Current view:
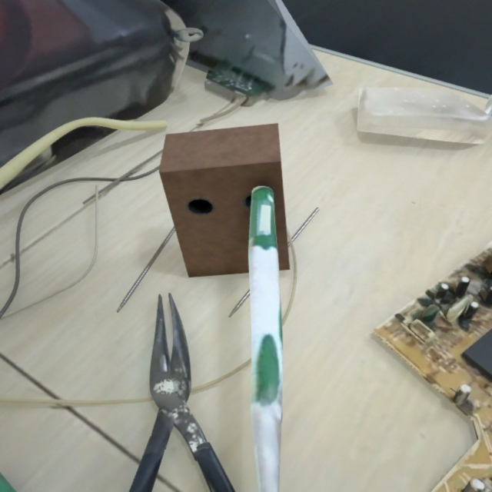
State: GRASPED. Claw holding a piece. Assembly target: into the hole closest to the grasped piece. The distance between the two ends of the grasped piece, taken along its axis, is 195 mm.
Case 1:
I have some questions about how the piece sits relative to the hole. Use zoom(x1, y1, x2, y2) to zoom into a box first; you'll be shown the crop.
zoom(210, 150, 310, 250)
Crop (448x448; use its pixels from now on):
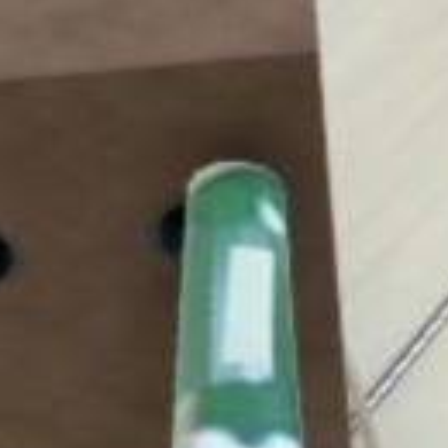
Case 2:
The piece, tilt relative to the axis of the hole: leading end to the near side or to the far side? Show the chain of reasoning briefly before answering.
Leading end at (236, 188)
30 mm back along its center line: (240, 391)
If it were straight, that would be at (242, 367)
The difference has a component of 25.5 px to the far side
At about 6.86 px/mm, that's 25.5 / 6.86 = 3.7 mm
Its back end leans asin(3.7 / 30) = 7° that way, so its leading end points to the near side
Answer: near side
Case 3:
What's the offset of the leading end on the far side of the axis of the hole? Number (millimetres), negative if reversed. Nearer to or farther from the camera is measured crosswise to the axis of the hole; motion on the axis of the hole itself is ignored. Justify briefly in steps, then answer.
Leading end at (236, 188), hole at (213, 233)
Gap along the axis ≈ 2.1 mm
Pushed straight in, it lands at (235, 176)
Its miss has a component of 55.9 px to the near side
Scale that way ≈ 6.69 px/mm
Offset = 55.9 / 6.69 = 8.4 mm
Answer: -8.4
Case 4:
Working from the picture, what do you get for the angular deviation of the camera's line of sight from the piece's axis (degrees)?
46°
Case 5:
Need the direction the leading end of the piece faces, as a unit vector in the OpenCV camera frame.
[0.00, -0.78, 0.62]
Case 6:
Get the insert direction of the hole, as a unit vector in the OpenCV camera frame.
[0.00, -0.70, 0.71]
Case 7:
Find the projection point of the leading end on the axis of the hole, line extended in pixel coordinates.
(213, 245)
